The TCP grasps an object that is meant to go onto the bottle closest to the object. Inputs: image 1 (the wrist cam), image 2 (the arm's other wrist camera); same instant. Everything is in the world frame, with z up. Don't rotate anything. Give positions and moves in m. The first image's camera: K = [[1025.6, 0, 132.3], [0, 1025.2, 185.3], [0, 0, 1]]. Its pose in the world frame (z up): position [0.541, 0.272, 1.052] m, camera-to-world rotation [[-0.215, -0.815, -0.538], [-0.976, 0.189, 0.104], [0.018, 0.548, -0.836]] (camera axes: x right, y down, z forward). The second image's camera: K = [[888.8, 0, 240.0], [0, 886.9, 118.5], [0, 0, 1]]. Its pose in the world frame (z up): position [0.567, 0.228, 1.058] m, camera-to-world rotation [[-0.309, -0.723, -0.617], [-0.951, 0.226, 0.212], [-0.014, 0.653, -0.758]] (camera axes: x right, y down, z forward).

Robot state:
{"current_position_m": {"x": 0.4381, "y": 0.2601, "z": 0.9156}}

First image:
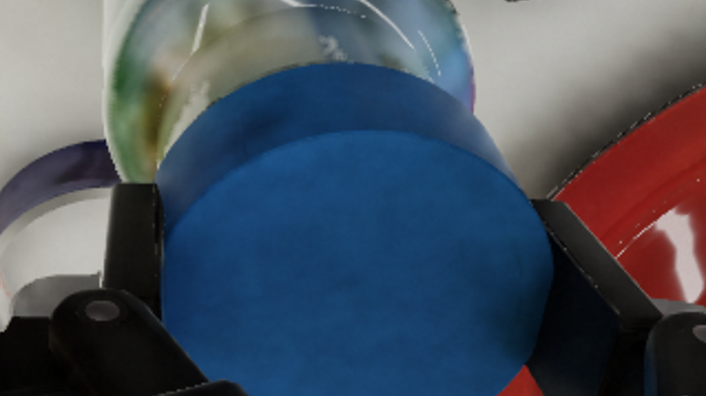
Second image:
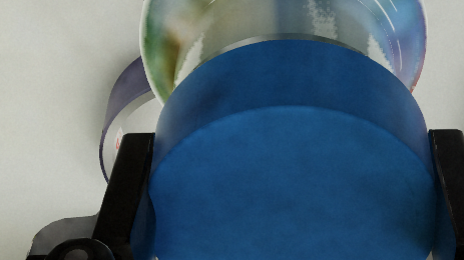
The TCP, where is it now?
{"x": 0.4381, "y": 0.2601, "z": 0.9156}

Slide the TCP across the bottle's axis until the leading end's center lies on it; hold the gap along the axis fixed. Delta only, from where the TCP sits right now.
{"x": 0.0014, "y": 0.0004, "z": 0.0000}
